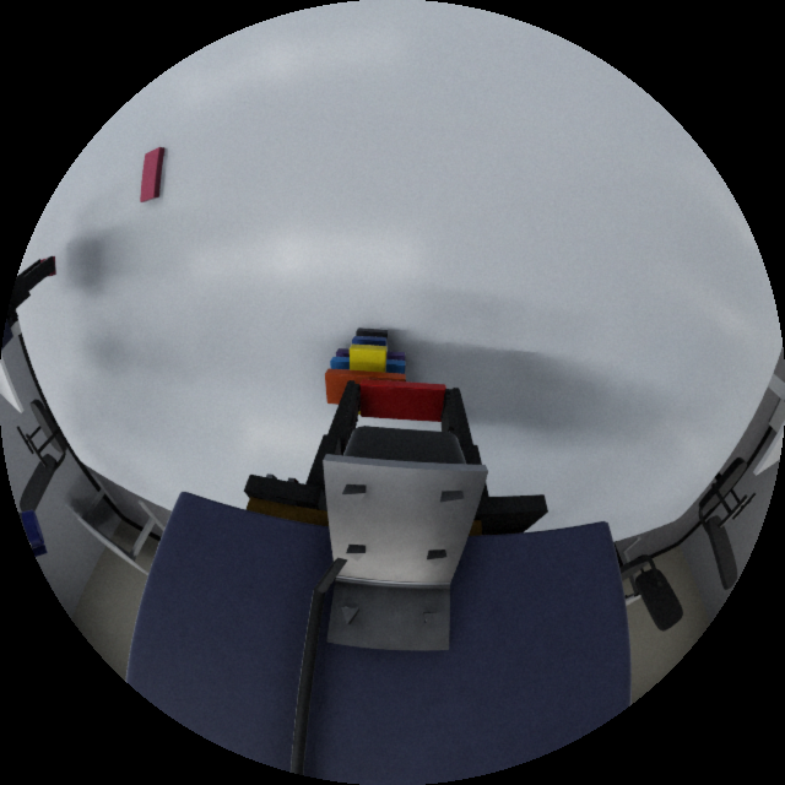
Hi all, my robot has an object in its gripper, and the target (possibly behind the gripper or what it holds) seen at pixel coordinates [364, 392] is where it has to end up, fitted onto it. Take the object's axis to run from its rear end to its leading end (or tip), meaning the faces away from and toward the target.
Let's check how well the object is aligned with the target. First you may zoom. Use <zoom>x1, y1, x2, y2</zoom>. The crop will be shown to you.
<zoom>230, 230, 470, 470</zoom>
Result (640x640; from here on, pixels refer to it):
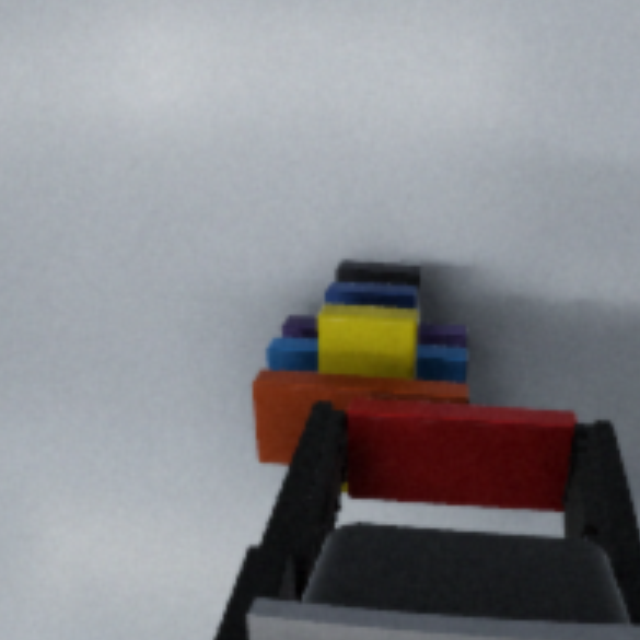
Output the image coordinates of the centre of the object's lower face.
(460, 446)
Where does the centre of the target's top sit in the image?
(357, 433)
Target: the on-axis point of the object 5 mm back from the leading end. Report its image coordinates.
(460, 460)
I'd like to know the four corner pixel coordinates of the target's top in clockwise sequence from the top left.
(249, 381), (470, 397), (462, 482), (256, 465)
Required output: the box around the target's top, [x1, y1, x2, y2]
[249, 381, 470, 482]
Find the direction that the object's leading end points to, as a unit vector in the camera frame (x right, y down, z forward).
[0.06, -0.51, 0.86]
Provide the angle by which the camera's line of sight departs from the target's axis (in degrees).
33.2
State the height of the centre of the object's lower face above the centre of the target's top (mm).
3
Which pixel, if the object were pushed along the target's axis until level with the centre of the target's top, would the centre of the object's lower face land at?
(460, 438)
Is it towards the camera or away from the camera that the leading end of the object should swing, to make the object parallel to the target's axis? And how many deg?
1.3° towards
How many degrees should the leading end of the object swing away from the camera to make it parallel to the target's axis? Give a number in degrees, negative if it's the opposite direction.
-1.3
